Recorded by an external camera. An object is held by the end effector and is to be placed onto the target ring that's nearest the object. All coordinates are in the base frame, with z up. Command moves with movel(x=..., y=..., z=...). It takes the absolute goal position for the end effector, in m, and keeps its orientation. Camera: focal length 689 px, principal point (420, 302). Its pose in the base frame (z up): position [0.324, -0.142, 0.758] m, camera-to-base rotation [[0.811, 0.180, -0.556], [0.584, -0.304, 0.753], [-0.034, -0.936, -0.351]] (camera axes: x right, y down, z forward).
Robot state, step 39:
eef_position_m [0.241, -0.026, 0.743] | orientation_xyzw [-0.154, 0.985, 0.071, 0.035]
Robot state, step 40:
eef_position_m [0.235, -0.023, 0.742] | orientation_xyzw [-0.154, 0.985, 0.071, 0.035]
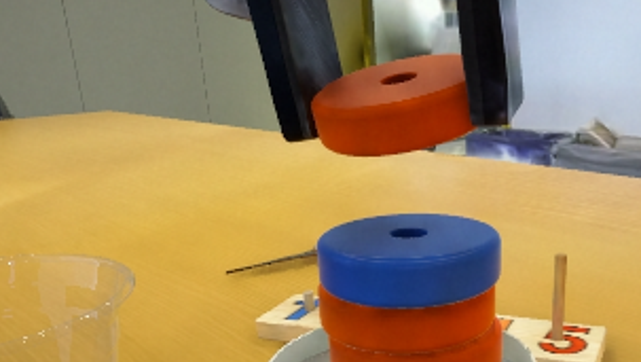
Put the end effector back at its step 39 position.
movel(x=0.241, y=-0.026, z=0.743)
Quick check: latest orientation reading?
[-0.154, 0.985, 0.071, 0.035]
